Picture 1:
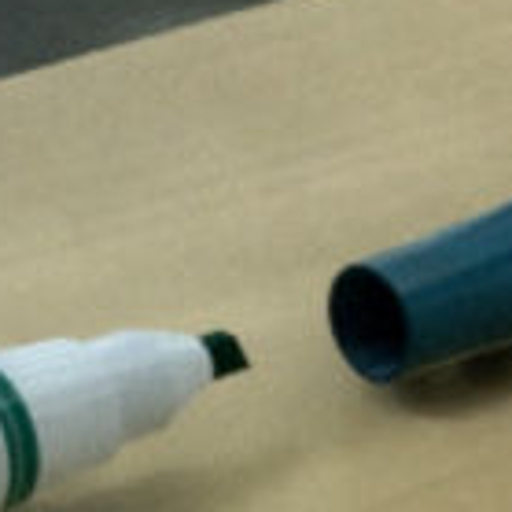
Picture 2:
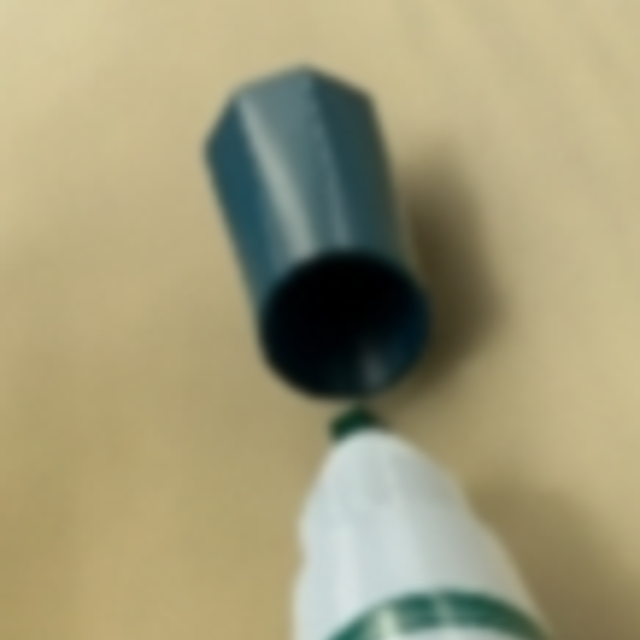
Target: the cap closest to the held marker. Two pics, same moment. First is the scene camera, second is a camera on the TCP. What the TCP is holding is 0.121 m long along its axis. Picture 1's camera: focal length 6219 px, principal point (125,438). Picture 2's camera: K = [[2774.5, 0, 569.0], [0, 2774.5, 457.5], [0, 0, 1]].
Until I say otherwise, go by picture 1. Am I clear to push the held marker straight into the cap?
Yes. It's lined up and straight, so slide it straight in.
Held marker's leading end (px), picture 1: (244,353)
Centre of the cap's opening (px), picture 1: (369,323)
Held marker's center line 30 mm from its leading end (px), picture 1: (42,424)
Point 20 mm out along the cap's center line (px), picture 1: (239,370)
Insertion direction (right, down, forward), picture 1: [0.76, -0.27, 0.59]
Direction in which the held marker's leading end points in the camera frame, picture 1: [0.76, -0.27, 0.60]
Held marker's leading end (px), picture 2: (362,426)
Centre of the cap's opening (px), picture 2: (344,326)
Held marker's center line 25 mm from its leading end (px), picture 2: (411,605)
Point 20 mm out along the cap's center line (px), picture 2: (378,448)
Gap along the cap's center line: 0.0193 m
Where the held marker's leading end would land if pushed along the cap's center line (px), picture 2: (331,309)
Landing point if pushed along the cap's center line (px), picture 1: (369,308)

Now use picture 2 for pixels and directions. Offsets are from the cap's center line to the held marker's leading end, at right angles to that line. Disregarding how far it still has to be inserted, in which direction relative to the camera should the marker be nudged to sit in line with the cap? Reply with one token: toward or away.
away

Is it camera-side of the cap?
Yes.
